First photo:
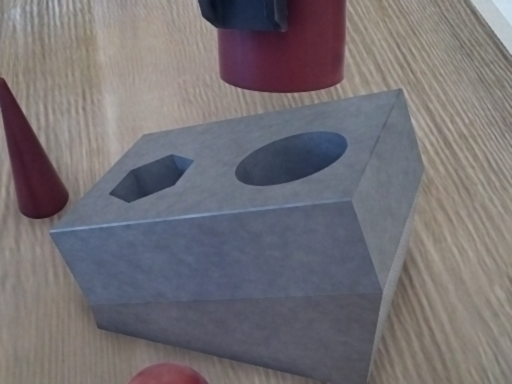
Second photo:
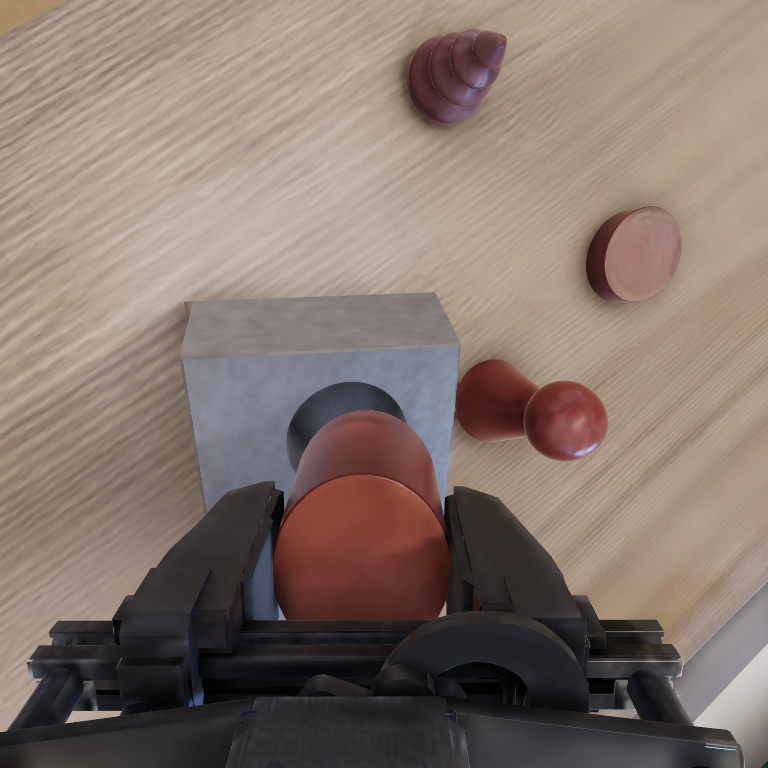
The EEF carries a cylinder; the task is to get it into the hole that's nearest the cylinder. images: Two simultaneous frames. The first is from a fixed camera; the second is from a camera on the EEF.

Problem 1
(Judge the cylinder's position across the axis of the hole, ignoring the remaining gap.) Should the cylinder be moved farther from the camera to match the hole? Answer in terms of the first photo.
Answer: Yes

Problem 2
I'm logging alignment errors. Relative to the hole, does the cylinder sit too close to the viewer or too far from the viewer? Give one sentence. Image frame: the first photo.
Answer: It sits too close to the viewer.

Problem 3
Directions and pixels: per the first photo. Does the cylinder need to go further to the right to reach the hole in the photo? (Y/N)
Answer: N

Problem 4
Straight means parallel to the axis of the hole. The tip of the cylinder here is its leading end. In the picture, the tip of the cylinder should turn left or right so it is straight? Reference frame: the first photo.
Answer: right
